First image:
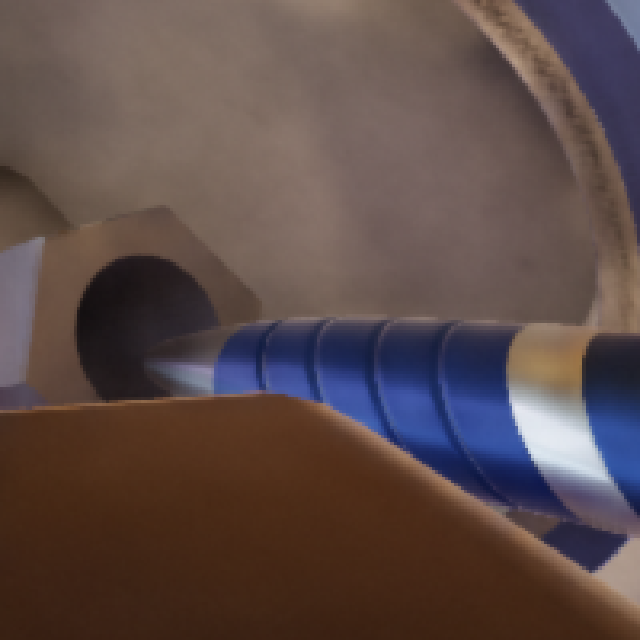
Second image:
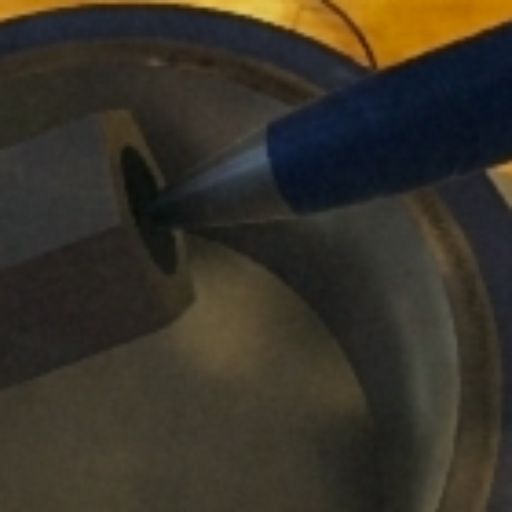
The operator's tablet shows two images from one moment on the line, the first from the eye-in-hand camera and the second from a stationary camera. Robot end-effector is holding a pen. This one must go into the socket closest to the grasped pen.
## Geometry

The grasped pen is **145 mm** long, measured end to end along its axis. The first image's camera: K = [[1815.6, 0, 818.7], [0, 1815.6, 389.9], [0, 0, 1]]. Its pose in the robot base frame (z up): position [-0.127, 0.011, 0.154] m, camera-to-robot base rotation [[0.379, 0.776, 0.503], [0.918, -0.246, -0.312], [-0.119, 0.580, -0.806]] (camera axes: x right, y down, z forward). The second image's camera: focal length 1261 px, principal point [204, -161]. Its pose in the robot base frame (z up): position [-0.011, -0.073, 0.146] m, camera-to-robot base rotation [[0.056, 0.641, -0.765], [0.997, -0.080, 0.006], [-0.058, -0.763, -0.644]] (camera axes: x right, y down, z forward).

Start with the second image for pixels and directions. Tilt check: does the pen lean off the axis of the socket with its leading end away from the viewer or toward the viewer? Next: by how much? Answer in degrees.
away, 14°
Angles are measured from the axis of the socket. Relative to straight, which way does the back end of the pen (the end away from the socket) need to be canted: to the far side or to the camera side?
Far side
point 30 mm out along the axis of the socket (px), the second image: [452, 91]
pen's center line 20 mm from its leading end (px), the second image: [350, 146]
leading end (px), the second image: [154, 213]
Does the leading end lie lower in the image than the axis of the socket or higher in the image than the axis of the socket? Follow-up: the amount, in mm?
0 mm
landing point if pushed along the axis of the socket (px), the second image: [146, 216]
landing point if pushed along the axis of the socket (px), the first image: [153, 364]
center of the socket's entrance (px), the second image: [149, 209]
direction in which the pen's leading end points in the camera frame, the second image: [-0.86, 0.39, 0.34]
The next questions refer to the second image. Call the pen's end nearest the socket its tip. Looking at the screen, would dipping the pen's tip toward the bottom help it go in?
Yes
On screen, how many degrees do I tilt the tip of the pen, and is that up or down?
2°, down
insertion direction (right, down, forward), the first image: [-0.79, 0.15, 0.60]
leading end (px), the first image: [159, 362]
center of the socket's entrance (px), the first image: [151, 339]
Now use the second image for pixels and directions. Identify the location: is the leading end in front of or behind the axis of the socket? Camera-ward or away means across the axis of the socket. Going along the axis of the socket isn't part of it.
in front
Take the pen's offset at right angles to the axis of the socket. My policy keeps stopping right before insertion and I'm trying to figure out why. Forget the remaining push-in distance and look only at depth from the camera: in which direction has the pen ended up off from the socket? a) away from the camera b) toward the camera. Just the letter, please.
b
